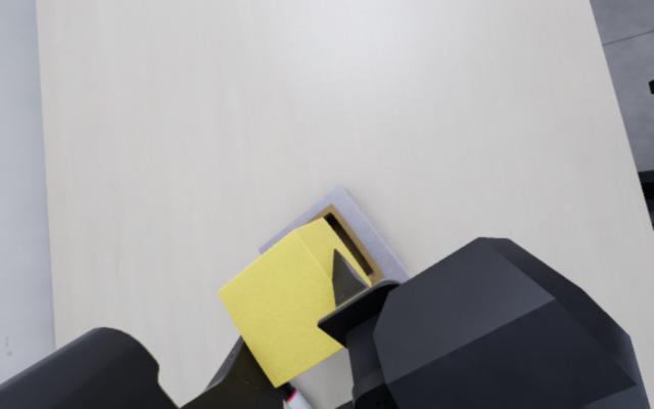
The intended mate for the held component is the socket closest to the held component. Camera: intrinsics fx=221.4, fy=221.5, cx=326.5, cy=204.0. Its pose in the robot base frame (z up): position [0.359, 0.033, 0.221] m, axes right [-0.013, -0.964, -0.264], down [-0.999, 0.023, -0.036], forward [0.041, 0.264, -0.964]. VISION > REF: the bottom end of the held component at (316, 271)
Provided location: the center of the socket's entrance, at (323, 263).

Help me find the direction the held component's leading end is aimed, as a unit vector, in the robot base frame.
[0.10, 0.04, -0.99]
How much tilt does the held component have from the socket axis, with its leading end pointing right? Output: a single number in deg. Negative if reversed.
-2
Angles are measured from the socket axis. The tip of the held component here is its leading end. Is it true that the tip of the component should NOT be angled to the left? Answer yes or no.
yes
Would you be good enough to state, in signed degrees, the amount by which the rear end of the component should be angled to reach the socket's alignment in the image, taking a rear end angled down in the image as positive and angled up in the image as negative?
-6°
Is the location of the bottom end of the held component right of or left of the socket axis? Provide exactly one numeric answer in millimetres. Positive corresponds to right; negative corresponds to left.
-1.3
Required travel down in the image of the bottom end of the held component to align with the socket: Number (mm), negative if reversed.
-2.8
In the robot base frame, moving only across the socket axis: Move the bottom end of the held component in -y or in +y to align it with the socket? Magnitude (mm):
-y, 1.4 mm
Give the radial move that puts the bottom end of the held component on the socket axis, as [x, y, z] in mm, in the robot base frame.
[2.8, -1.4, 0.0]
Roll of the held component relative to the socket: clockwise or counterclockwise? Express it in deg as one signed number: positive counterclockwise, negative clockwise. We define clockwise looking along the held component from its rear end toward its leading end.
0
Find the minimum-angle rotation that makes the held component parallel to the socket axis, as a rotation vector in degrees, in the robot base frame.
[-2, 6, 0]
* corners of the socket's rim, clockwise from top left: (275, 254), (331, 211), (377, 274), (315, 316)
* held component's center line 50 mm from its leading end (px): (291, 304)
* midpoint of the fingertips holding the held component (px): (302, 280)
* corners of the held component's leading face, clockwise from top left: (264, 261), (323, 216), (373, 283), (309, 324)
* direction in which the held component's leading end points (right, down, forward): [0.22, -0.06, 0.97]
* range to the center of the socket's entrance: 19.1 cm
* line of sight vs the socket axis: 21°
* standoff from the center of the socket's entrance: 14.8 mm
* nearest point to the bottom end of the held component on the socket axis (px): (317, 268)
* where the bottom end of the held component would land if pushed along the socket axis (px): (321, 267)
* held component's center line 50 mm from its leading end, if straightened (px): (288, 294)
